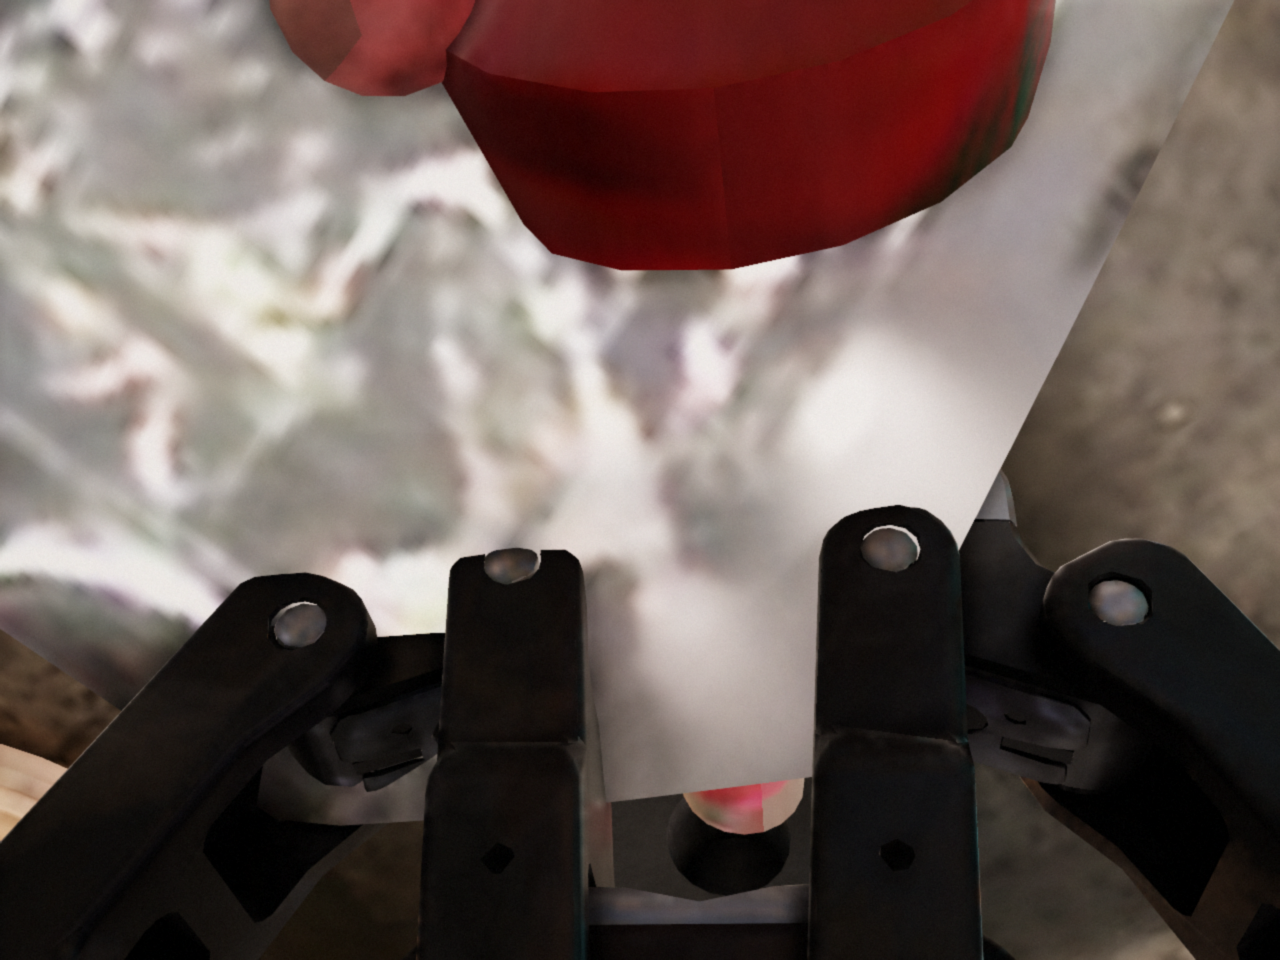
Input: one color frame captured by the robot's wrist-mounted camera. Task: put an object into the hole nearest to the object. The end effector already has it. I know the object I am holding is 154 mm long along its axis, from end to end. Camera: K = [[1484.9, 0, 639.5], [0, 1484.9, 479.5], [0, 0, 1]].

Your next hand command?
Swing the object's back end 7 degrees to the near side, pivoting on its leading end. Shift the object 4 mm left and 7 mm to the far side. Then slide it straight in.
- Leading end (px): [742, 780]
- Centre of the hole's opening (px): [728, 836]
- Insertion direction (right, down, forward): [0.11, 0.57, 0.81]
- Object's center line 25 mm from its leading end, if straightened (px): [732, 709]
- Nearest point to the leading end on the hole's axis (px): [712, 740]
